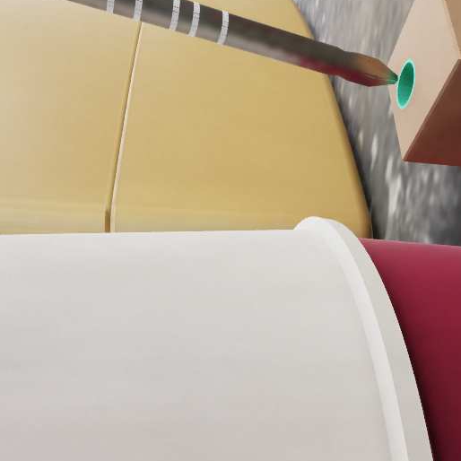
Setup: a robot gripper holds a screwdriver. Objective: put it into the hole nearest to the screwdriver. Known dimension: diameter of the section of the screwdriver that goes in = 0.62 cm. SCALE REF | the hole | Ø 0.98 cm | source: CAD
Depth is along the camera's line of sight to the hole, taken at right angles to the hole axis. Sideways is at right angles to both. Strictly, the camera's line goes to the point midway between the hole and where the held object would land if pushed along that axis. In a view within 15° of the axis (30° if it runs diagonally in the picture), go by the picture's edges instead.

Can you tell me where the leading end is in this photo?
(397,80)
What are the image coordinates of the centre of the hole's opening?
(405,84)
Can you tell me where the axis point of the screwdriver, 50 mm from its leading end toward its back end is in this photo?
(196,20)
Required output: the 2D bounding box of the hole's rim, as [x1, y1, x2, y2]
[397, 62, 413, 106]
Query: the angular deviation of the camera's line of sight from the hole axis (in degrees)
69 degrees
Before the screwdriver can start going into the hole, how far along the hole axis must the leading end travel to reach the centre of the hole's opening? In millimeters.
2 mm
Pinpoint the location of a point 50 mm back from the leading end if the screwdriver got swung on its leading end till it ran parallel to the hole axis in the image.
(190,54)
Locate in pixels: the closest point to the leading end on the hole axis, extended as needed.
(398,83)
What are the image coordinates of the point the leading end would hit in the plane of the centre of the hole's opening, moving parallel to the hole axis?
(404,81)
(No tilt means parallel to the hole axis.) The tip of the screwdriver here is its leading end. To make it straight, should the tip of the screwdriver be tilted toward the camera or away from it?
The tip should be tilted 10° toward the camera.
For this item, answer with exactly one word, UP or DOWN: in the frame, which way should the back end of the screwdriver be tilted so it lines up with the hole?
DOWN
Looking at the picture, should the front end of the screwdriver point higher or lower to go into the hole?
higher
